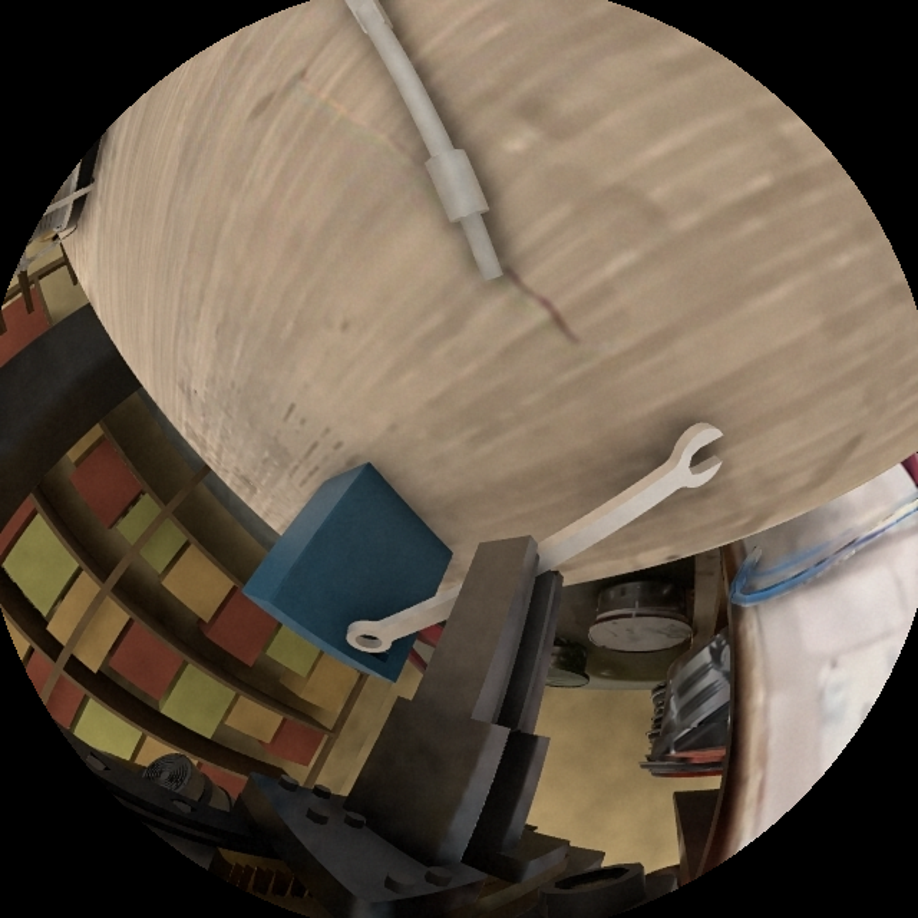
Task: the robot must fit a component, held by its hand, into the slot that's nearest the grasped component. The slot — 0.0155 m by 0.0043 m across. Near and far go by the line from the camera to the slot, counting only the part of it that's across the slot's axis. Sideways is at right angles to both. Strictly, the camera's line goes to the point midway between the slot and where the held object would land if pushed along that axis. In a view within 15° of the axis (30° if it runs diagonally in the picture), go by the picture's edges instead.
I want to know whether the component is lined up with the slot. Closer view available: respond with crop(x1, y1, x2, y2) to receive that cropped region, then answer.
crop(290, 590, 500, 800)
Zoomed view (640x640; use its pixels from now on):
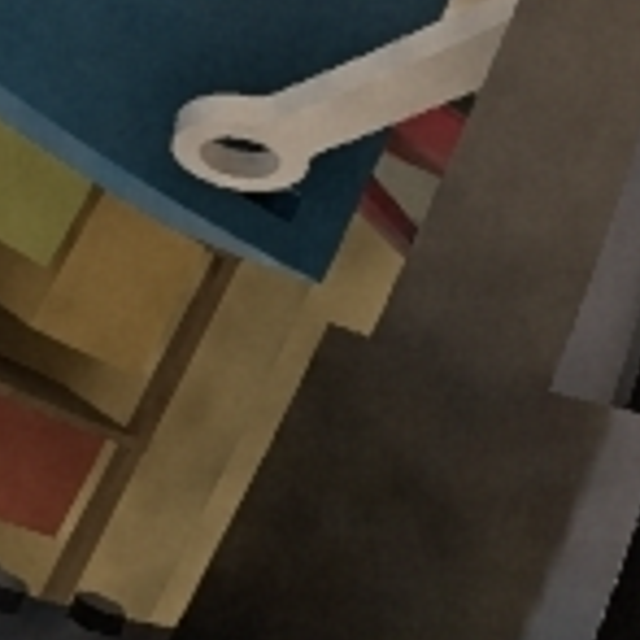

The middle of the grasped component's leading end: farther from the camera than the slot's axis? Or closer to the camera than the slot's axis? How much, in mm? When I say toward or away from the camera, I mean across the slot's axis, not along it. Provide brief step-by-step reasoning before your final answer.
Leading end at (196, 161), slot at (254, 183)
Gap along the axis ≈ 3.8 mm
Pushed straight in, it lands at (179, 156)
Its miss has a component of 79.6 px closer to the camera
Scale that way ≈ 6.93 px/mm
Offset = 79.6 / 6.93 = 11.5 mm
So: 11.5 mm closer

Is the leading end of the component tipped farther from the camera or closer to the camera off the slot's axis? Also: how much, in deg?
5° closer

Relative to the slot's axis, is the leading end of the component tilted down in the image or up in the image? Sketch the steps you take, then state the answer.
Leading end at (196, 161)
30 mm back along its center line: (400, 80)
If it were straight, that would be at (375, 209)
The difference has a component of 134.0 px up in the image
At about 10.1 px/mm, that's 134.0 / 10.1 = 13.3 mm
Its tail end leans asin(13.3 / 30) = 26° that way, so its leading end points down in the image
So: Down
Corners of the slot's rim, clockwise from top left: (216, 139), (303, 195), (289, 224), (200, 170)
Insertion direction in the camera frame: [-0.77, 0.25, 0.59]
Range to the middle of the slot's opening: 13.1 cm
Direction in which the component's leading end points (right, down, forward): [-0.81, 0.53, 0.23]
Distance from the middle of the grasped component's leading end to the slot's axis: 11.5 mm
